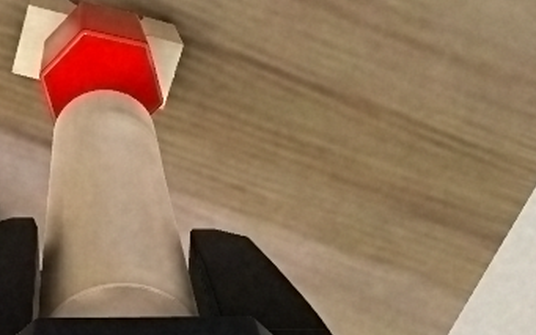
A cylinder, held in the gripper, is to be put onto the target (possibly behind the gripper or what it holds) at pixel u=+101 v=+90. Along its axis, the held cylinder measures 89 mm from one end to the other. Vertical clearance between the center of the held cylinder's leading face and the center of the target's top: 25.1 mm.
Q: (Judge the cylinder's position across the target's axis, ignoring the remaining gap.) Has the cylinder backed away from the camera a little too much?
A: Yes
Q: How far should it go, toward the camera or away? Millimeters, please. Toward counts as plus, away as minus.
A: +4.4 mm
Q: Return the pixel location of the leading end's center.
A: [104, 135]
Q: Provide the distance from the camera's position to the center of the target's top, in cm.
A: 22.8 cm
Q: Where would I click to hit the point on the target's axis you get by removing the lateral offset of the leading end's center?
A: [104, 121]
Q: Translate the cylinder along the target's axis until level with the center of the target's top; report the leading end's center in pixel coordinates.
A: [101, 102]
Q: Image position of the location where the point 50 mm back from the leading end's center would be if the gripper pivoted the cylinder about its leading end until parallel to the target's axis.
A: [111, 230]
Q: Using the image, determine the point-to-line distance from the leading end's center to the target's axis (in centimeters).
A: 0.44 cm
